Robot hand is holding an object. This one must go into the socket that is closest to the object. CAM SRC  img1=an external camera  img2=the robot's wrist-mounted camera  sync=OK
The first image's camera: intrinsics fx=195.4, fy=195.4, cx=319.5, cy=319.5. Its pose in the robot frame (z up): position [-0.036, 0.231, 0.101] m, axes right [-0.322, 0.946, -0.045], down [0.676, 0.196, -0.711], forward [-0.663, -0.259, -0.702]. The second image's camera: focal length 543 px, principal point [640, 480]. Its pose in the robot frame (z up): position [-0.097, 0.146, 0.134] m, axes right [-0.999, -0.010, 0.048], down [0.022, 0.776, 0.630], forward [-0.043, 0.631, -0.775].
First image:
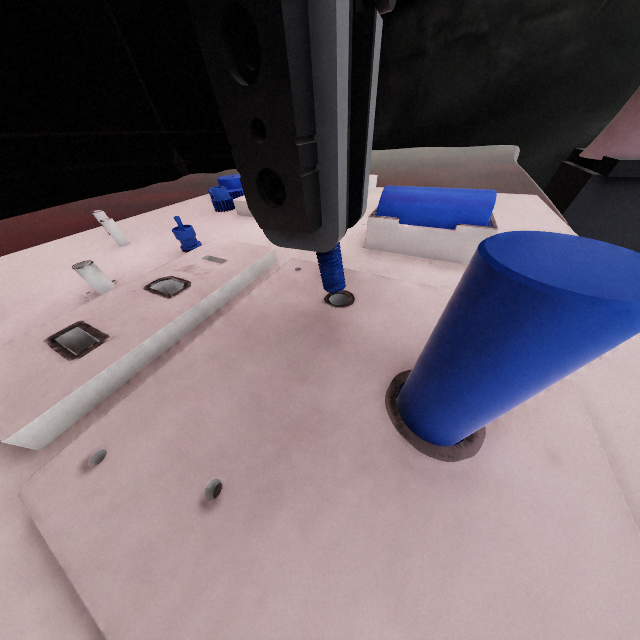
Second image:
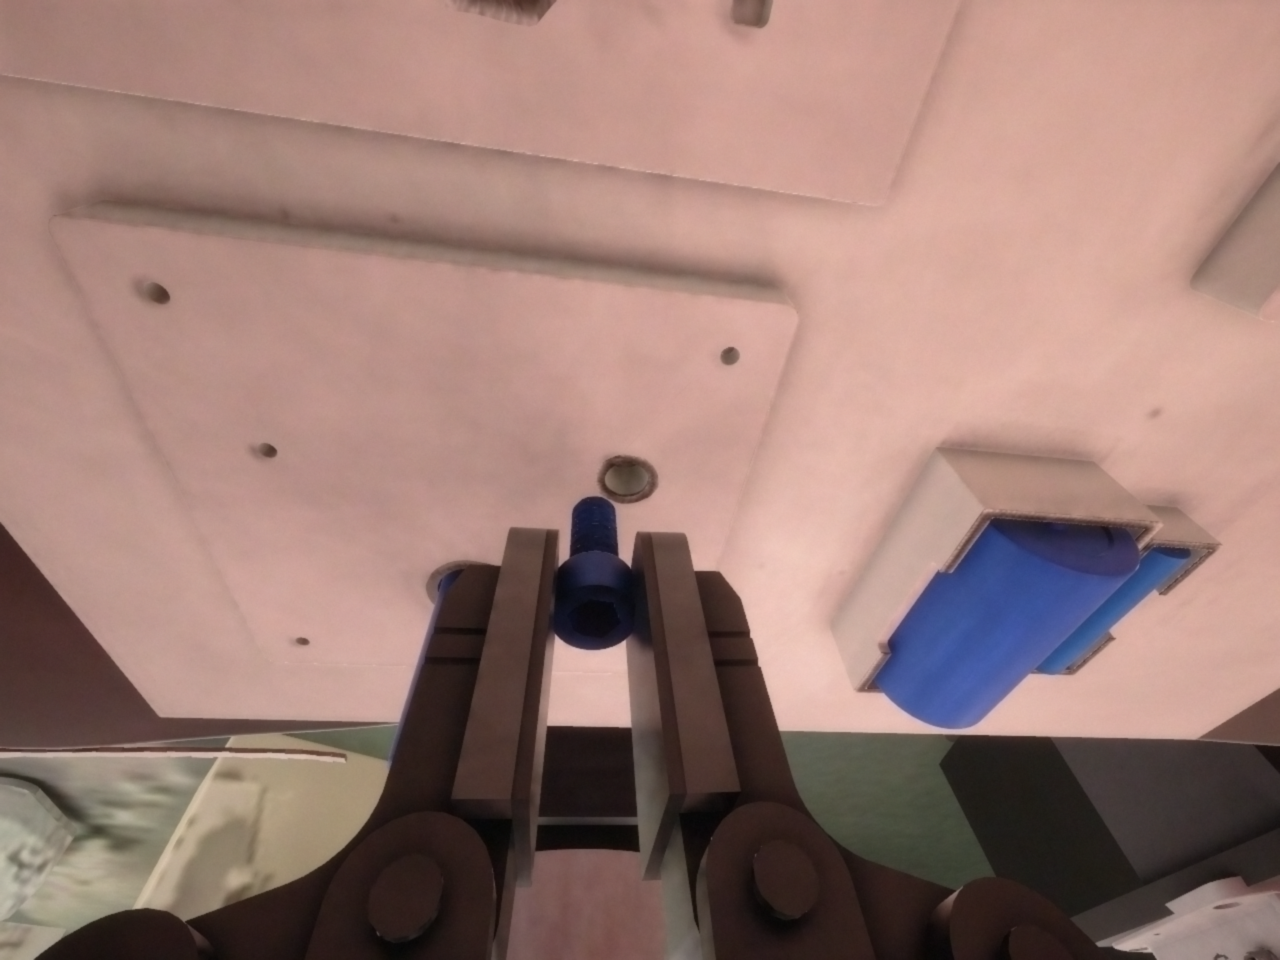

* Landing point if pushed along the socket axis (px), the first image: [334, 308]
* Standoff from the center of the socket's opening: 10.1 mm
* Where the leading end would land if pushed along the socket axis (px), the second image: [594, 479]
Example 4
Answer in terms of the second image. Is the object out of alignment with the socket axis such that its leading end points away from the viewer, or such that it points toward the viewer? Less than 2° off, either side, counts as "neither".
Away
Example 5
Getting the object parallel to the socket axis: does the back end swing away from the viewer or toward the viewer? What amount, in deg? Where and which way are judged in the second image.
Away, 10°
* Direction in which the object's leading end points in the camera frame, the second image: [-0.08, -0.48, 0.87]
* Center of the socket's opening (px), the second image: [626, 480]
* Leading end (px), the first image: [334, 287]
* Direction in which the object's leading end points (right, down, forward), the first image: [0.20, 0.75, 0.63]
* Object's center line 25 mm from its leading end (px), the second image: [594, 605]
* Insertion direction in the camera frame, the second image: [-0.05, -0.63, 0.77]
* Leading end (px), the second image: [593, 513]
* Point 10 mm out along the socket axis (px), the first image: [340, 278]
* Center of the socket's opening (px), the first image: [339, 298]
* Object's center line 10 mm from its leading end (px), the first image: [329, 261]
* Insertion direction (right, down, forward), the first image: [0.05, 0.71, 0.70]
